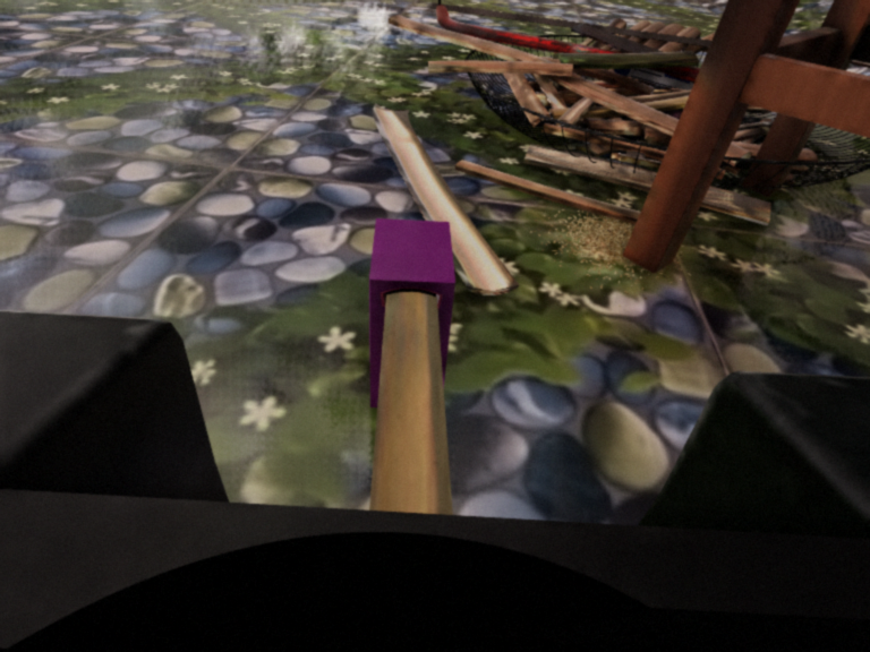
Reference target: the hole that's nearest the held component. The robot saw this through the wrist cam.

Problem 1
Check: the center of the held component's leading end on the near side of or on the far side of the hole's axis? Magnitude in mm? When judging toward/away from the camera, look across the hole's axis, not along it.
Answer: near side, 3 mm
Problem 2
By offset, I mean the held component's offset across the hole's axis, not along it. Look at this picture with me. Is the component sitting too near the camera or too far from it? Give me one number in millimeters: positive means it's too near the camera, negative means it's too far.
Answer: +3 mm
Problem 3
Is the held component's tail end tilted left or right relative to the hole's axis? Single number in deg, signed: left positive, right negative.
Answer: 0
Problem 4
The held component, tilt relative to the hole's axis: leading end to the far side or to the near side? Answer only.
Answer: far side
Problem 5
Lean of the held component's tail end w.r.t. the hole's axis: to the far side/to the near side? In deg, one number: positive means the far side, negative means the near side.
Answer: -5
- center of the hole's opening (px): (411, 297)
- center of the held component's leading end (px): (411, 298)
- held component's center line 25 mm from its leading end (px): (411, 330)
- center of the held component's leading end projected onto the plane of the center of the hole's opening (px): (411, 292)
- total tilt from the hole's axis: 5°
